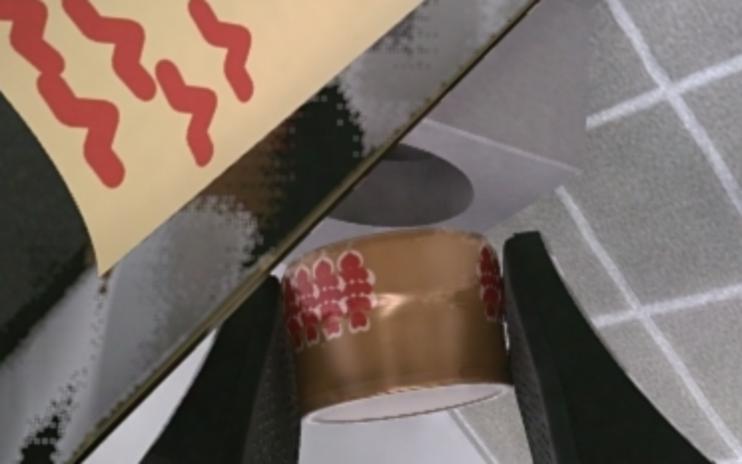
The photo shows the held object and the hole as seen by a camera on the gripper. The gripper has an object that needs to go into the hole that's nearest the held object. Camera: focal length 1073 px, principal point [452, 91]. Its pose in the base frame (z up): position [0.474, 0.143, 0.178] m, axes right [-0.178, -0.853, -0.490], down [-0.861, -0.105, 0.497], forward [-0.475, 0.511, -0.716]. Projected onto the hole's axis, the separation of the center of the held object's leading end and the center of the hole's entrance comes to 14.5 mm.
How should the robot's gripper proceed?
Tilt the object's back end 15 degrees to the left and 5 degrees nearer to the camera, pivoting on its leading end. Move the object 4.8 mm to the left and 5.3 mm further from the camera. Then guide it straight in.

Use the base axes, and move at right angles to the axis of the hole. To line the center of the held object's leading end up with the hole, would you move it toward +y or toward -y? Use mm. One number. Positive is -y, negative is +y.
-6.6

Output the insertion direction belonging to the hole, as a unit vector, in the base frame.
[0.49, 0.26, -0.83]

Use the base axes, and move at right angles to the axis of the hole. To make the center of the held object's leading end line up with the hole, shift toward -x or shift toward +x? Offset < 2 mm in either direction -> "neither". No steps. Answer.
-x

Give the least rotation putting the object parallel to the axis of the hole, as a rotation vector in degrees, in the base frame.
[-10, 12, -2]

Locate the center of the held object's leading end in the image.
[389, 259]

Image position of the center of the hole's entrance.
[368, 185]

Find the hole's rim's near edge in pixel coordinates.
[374, 137]

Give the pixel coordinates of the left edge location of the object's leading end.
[280, 272]

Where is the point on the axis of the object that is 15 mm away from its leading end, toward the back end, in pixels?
[401, 356]

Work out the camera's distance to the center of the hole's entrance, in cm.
18.0 cm

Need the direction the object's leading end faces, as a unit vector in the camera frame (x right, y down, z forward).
[-0.15, -0.91, 0.39]

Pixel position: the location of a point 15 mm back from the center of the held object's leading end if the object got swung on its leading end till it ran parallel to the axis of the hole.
[376, 354]

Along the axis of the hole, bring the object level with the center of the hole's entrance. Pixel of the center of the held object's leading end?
[400, 175]

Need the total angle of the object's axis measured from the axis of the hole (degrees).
16 degrees
